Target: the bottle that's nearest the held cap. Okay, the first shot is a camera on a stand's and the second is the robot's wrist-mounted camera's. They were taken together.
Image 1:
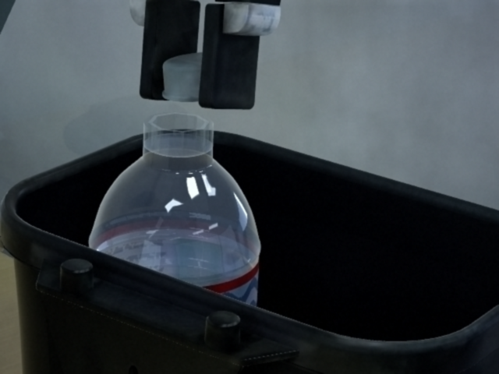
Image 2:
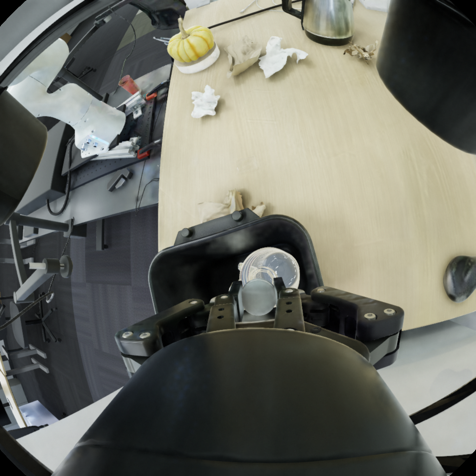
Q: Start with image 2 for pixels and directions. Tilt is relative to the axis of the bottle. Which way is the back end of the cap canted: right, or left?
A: It's canted right.
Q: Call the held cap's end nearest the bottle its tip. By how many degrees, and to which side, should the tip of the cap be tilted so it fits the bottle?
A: 9° to the right
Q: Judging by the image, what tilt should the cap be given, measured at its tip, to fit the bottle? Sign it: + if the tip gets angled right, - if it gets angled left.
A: 9°
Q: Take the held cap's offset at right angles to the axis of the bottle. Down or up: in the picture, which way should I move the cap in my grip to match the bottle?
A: up
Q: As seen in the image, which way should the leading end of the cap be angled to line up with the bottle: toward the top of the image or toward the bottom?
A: top
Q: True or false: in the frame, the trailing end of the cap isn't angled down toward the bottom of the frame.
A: True
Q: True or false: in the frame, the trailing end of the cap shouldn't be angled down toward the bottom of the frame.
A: False
